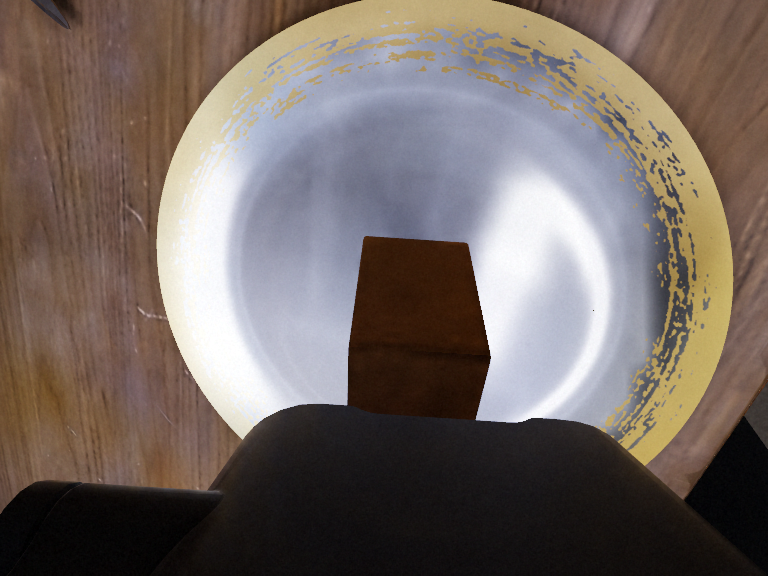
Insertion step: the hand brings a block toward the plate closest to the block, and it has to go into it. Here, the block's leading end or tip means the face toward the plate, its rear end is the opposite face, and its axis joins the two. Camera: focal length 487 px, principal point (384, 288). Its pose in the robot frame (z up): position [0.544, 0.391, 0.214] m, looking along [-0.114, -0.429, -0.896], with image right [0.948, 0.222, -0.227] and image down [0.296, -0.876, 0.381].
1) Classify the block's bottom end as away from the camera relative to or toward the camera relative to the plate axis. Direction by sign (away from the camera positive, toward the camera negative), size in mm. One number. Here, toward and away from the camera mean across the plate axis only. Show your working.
Leading end at (403, 349), plate at (408, 318)
Gap along the axis ≈ 38.4 mm
Pushed straight in, it lands at (420, 307)
Its miss has a component of 13.7 px toward the camera
Scale that way ≈ 1.95 px/mm
Offset = 13.7 / 1.95 = 7.0 mm
So: -7.0

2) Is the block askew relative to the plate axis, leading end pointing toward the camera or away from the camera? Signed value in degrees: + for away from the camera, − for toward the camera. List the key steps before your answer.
Leading end at (403, 349)
20 mm back along its center line: (403, 389)
If it were straight, that would be at (392, 378)
The difference has a component of 7.3 px away from the camera
At about 2.37 px/mm, that's 7.3 / 2.37 = 3.1 mm
Its rear end leans asin(3.1 / 20) = 9° that way, so its leading end points toward the camera
So: -9

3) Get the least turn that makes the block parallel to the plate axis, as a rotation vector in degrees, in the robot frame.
[-10, -14, 0]

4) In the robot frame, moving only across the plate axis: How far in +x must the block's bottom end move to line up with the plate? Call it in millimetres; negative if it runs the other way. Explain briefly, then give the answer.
Move right ≈ -3.2 mm, along [1.00, -0.09, 0.00]
Move away from the camera ≈ 7.1 mm, along [-0.09, -1.00, 0.00]
x: -3.2 × 1.0 + 7.1 × -0.09 = -3.8 mm
So: -3.8

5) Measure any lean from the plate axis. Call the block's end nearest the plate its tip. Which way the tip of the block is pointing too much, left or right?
It points too much to the left.

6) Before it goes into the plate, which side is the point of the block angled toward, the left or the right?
It's angled toward the left.

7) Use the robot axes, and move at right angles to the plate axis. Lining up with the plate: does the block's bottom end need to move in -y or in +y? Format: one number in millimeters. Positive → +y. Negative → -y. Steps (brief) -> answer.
Move right ≈ -3.2 mm, along [1.00, -0.09, 0.00]
Move away from the camera ≈ 7.1 mm, along [-0.09, -1.00, 0.00]
y: -3.2 × -0.09 + 7.1 × -1.0 = -6.8 mm
So: -6.8

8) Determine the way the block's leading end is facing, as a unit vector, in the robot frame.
[-0.23, 0.18, -0.96]

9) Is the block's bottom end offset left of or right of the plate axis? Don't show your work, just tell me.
Right

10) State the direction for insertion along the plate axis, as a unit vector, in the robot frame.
[0.00, 0.00, -1.00]
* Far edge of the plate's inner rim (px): (336, 498)
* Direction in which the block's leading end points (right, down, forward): [0.04, -0.59, 0.81]
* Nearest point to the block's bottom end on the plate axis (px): (390, 361)
